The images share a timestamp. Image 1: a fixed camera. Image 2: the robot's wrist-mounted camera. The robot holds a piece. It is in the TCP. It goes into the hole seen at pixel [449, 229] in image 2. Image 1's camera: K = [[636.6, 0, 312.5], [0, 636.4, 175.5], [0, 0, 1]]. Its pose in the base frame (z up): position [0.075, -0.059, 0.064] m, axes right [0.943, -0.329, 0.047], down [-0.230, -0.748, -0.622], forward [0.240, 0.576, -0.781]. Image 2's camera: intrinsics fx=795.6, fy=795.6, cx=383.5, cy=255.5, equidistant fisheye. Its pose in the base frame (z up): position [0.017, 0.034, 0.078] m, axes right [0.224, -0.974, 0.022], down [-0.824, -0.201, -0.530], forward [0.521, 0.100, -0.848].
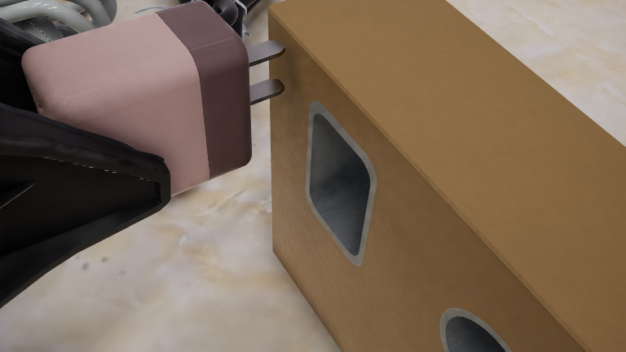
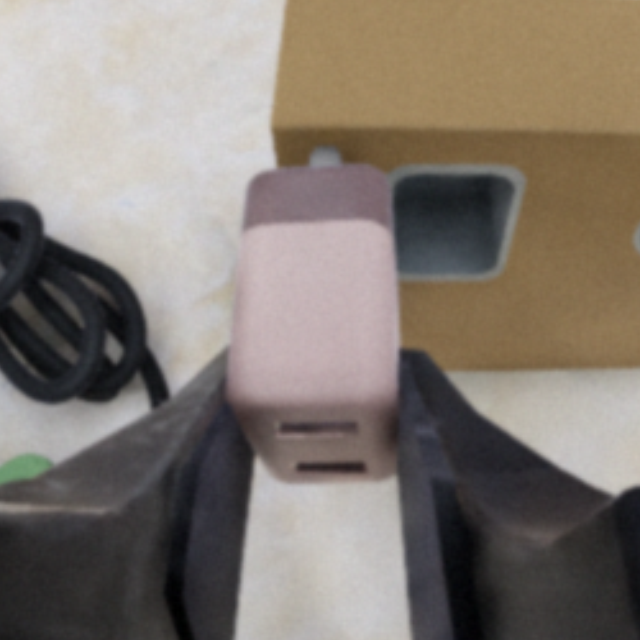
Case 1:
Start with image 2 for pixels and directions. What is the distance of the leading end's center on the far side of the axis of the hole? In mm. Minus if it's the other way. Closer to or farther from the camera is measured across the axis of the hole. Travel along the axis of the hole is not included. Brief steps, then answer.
Image 2: leading end at (329, 168), hole at (449, 229)
Image 1: leading end at (282, 65), hole at (336, 188)
Let g be the gap along the axis, d the offset away from image 2's camera, and s the offset to the right in image 2
s ≈ -26.6 mm
In image 2 it looks -14.1 mm out along the axis: 0.83 g + 0.55 d + 0.05 s = -14.1
In image 1 it looks -36.5 mm across the axis (down is positive): 0.55 d + 0.84 s = -36.5
Solving: g = 1.7 mm, d = -25.7 mm
So: -25.7
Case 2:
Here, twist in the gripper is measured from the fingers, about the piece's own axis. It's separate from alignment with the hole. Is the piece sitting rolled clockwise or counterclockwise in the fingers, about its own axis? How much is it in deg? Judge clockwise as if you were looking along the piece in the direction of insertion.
Counterclockwise, 5°
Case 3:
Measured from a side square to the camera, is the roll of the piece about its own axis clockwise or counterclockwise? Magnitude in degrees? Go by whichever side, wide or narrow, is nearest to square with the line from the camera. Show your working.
Across its leading end, its midline runs from (316, 169) to (341, 167)
Square to the camera, that would run from (316, 167) to (341, 168)
So it's rolled about 8° counterclockwise
So: Counterclockwise, 8°
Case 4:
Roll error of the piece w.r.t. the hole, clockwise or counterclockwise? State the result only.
Counterclockwise
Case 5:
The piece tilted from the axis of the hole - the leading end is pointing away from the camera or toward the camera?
Away
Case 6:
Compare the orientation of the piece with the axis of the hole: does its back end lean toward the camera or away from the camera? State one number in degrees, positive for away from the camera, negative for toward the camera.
-3
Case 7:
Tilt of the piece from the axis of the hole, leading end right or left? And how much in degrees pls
Left, 1°
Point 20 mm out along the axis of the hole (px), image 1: (275, 217)
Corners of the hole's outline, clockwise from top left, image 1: (314, 105), (372, 172), (356, 262), (308, 200)
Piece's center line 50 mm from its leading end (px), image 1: (104, 128)
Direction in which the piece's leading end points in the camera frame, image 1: [0.83, -0.37, 0.41]
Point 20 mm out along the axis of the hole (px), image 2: (453, 303)
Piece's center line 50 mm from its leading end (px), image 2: (323, 386)
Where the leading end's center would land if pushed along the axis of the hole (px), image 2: (329, 161)
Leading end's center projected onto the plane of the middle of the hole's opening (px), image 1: (288, 63)
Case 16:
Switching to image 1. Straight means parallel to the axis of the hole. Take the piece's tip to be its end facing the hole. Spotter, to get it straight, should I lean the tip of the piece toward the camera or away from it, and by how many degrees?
Toward the camera, 3°
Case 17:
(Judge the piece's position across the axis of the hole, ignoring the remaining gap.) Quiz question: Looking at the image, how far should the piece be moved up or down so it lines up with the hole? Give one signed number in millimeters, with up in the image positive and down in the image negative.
-37.0 mm
